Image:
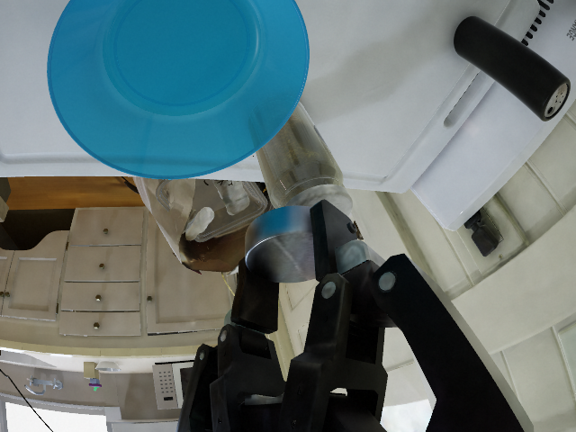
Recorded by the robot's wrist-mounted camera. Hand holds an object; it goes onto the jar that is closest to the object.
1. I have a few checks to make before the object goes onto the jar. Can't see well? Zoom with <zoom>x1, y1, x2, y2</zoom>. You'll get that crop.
<zoom>150, 90, 370, 310</zoom>
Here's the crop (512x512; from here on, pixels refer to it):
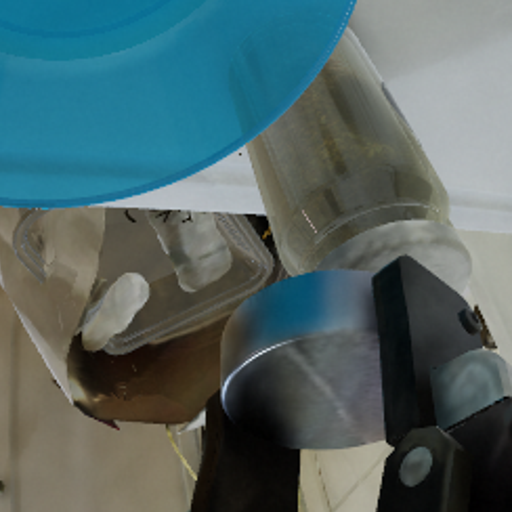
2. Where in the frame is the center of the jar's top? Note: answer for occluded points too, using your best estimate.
(393, 298)
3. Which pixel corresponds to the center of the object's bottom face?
(330, 341)
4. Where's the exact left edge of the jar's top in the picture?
(311, 329)
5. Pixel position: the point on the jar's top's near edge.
(380, 248)
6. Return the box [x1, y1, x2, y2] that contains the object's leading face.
[222, 267, 436, 397]
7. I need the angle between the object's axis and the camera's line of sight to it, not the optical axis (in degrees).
54
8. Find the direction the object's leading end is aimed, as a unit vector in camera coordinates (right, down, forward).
[-0.08, -0.76, 0.65]
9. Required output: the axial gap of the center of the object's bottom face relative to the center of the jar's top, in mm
7.9
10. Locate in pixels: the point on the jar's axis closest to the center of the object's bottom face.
(406, 327)
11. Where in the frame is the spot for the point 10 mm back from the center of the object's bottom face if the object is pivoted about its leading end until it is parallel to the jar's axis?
(344, 383)
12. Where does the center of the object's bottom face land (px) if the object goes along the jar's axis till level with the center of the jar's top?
(320, 310)
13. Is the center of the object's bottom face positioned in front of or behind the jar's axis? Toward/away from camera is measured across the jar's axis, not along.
In front
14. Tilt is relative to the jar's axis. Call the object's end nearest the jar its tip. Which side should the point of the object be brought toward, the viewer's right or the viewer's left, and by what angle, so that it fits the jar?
The viewer's left, 9°
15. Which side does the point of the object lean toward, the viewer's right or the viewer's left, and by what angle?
The viewer's right, 9°
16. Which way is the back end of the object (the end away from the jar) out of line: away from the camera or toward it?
Toward it
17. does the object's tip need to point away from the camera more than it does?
no
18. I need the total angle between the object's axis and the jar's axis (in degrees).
12
